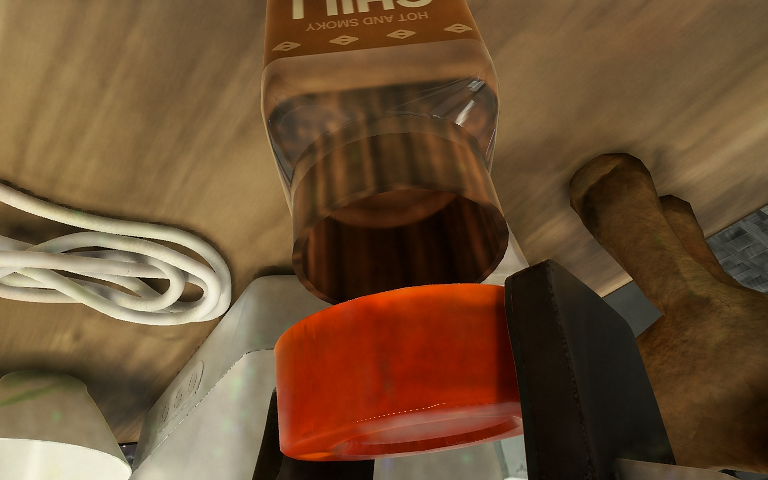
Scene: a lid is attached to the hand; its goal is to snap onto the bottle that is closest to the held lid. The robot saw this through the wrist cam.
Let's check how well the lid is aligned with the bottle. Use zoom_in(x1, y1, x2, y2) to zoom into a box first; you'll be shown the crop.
zoom_in(150, 80, 550, 480)
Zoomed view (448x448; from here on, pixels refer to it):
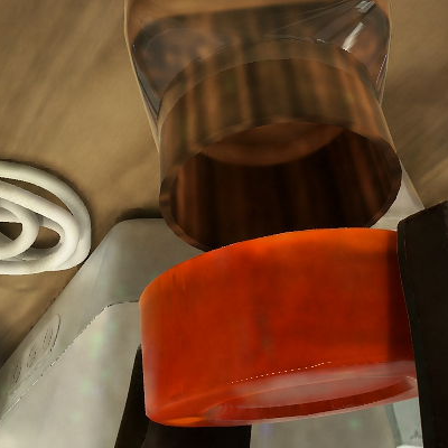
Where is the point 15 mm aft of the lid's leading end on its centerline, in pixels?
(311, 399)
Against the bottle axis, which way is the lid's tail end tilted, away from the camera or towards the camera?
Away
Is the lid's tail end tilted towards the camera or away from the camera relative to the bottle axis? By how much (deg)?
Away, 9°
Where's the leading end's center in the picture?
(294, 291)
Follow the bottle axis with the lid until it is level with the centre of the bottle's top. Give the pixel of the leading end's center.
(282, 217)
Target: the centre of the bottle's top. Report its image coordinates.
(281, 199)
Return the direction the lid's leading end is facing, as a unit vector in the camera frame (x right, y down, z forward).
[-0.12, -0.86, 0.49]
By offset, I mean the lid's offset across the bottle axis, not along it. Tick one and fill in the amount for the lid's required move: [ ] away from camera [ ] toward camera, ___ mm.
Toward camera, 5 mm
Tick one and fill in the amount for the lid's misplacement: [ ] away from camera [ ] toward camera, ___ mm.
Away from camera, 5 mm
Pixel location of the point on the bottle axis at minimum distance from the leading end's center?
(293, 275)
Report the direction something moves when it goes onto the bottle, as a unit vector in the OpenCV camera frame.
[-0.11, -0.78, 0.62]
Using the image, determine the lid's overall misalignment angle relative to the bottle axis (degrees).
9°
